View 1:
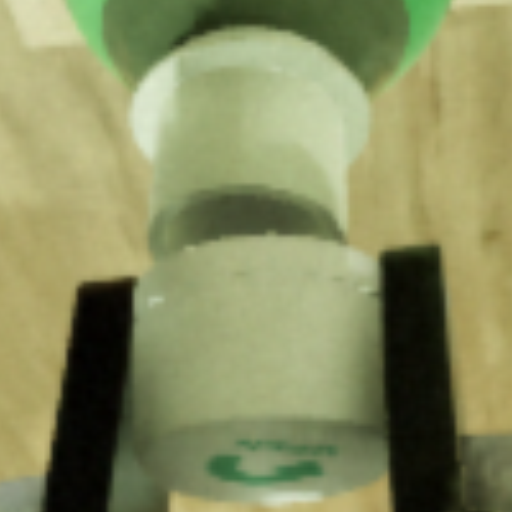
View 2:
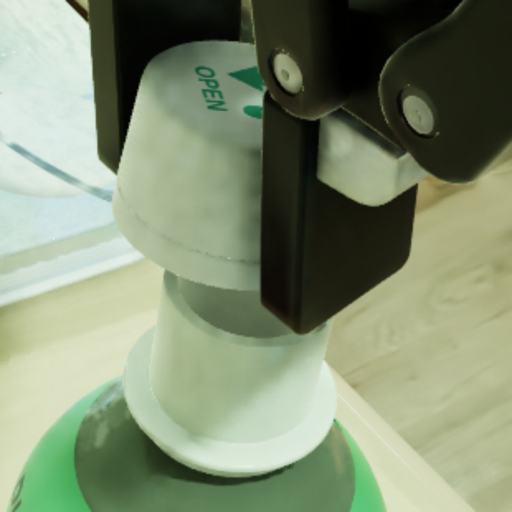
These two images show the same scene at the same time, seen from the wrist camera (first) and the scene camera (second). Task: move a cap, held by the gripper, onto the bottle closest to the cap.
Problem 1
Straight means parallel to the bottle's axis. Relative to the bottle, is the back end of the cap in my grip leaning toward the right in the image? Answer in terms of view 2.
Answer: Yes
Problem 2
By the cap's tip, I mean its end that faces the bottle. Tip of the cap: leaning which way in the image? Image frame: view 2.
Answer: Left
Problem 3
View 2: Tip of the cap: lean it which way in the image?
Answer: Right
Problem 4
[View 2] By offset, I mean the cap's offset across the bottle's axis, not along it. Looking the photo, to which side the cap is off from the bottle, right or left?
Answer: Left
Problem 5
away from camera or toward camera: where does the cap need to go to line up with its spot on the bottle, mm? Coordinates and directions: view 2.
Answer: away from camera, 1.2 mm
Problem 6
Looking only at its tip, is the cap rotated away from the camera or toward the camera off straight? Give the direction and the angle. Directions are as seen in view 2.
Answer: Toward the camera, 5°
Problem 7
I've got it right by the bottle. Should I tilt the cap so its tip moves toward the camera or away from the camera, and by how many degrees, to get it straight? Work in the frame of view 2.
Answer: Tip away from the camera, 5°
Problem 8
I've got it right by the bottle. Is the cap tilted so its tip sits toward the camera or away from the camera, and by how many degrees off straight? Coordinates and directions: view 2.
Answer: Tip toward the camera, 5°
